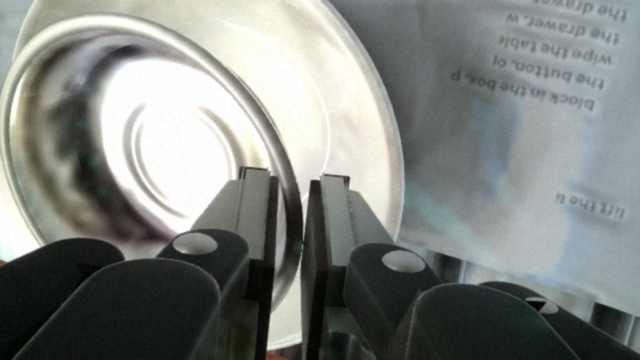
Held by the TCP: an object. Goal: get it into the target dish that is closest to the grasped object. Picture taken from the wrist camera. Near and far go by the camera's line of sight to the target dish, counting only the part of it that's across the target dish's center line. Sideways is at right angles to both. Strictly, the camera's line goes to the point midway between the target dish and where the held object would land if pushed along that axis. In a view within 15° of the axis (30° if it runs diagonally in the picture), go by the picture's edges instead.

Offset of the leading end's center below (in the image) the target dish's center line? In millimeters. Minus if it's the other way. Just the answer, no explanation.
-0.3
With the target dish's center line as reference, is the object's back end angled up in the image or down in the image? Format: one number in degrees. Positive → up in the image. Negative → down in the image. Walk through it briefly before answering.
Leading end at [184, 159]
10 mm back along its center line: [155, 180]
If it were straight, that would be at [154, 176]
The difference has a component of 3.8 px down in the image
At about 5.42 px/mm, that's 3.8 / 5.42 = 0.7 mm
Its back end leans asin(0.7 / 10) = 4° that way, so its leading end points up in the image
Answer: -4
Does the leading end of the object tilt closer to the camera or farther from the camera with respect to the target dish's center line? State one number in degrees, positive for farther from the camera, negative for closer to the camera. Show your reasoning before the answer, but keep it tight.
Leading end at [184, 159]
10 mm back along its center line: [155, 180]
If it were straight, that would be at [154, 176]
The difference has a component of 1.8 px farther from the camera
At about 4.07 px/mm, that's 1.8 / 4.07 = 0.4 mm
Its back end leans asin(0.4 / 10) = 2° that way, so its leading end points closer to the camera
Answer: -2
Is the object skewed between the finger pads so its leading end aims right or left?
Right
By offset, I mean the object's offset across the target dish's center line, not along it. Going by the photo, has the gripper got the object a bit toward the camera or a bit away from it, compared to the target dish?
A bit toward the camera, 12.1 mm.
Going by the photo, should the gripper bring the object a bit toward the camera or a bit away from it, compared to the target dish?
A bit away from the camera, 12.1 mm.
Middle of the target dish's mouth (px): [184, 160]
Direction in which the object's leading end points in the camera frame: [0.40, -0.41, 0.82]
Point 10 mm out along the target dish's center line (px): [158, 175]
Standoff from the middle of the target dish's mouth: 14.3 mm
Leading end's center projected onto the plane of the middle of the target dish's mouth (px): [222, 137]
